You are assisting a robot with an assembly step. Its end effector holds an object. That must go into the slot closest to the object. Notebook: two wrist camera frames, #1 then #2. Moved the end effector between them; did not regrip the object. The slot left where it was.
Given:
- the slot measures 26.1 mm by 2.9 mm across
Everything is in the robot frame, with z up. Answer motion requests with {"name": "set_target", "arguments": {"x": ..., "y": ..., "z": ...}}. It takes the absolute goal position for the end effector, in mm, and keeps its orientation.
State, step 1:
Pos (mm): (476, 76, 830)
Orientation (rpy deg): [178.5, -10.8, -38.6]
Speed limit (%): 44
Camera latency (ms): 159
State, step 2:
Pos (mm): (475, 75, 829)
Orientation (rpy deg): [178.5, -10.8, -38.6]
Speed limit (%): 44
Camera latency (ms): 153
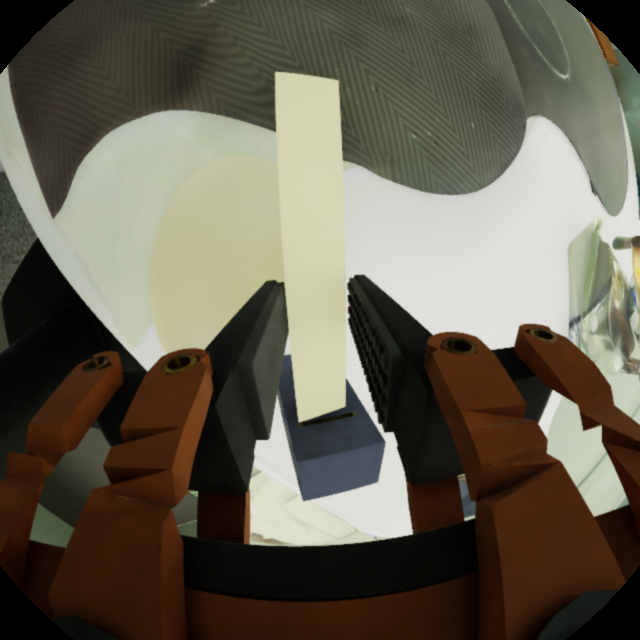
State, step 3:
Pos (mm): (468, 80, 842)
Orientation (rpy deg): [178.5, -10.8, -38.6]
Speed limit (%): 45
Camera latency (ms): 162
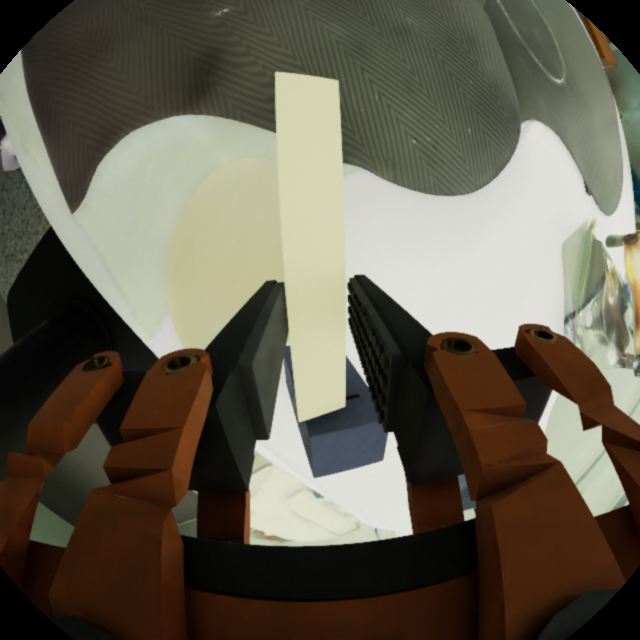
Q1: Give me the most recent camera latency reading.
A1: 162 ms
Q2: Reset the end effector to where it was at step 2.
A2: {"name": "set_target", "arguments": {"x": 475, "y": 75, "z": 829}}
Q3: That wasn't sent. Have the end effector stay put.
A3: {"name": "set_target", "arguments": {"x": 468, "y": 80, "z": 842}}
